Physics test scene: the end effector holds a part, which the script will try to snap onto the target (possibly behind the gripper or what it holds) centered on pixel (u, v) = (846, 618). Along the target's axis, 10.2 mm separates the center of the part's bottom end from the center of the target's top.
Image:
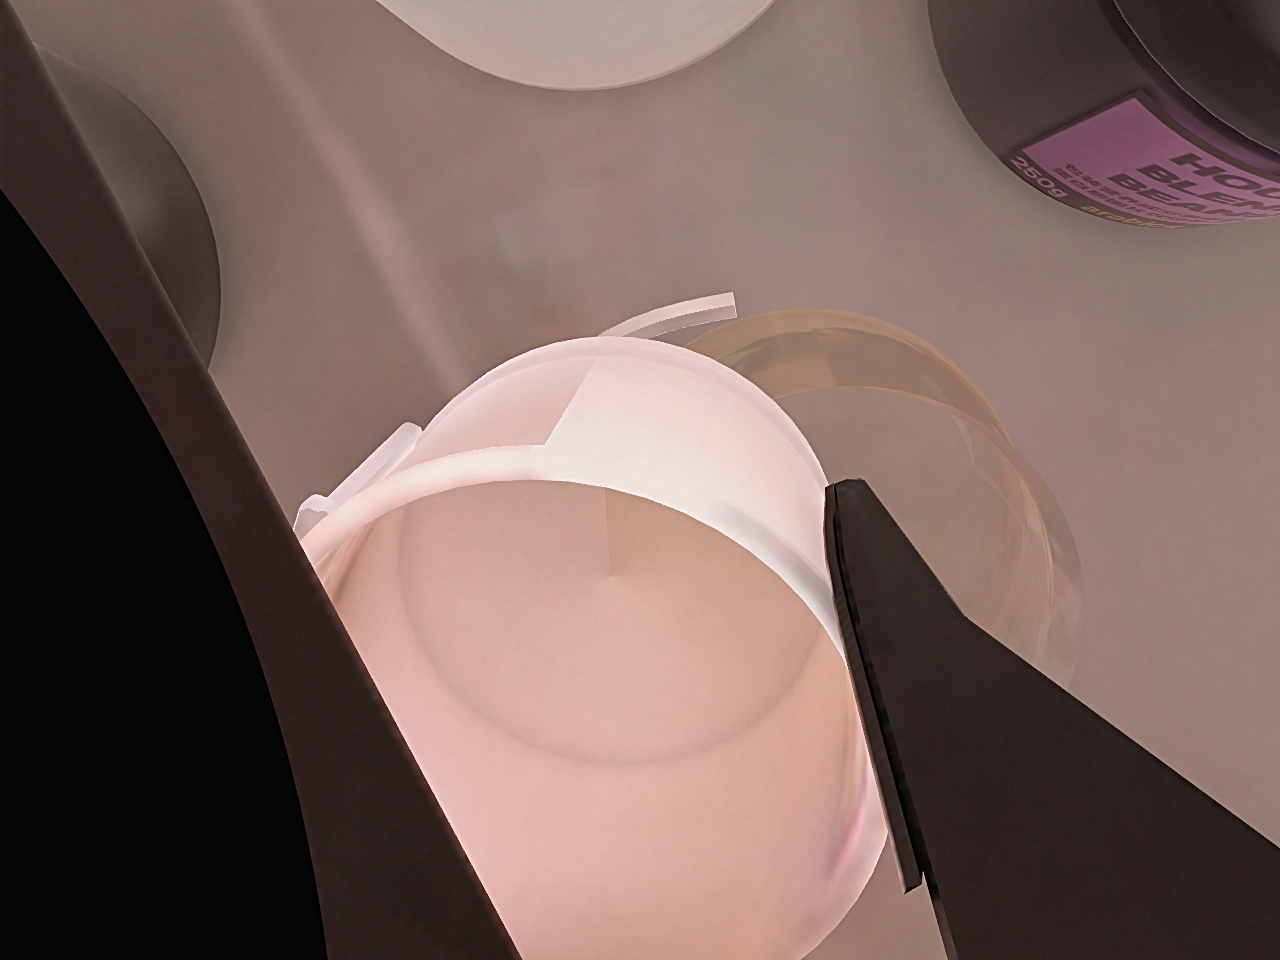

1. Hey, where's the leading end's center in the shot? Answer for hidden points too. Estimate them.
[618, 549]
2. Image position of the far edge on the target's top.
[871, 833]
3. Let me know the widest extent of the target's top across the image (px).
473 px
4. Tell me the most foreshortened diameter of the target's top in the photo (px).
445 px
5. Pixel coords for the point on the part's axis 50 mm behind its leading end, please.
[559, 755]
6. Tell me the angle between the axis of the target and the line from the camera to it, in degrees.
19.1°
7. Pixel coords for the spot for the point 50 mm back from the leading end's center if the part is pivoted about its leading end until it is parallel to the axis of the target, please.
[579, 671]
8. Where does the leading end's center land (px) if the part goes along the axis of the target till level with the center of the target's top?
[623, 533]
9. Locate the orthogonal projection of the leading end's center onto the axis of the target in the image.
[856, 639]
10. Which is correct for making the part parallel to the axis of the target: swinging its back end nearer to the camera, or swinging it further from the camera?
nearer
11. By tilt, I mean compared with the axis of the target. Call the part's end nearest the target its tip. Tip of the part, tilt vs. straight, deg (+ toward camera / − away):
10.2°
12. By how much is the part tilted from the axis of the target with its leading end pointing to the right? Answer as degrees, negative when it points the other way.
+4.0
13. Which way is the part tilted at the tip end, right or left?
Right
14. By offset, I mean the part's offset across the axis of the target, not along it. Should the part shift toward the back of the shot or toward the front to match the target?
Toward the back
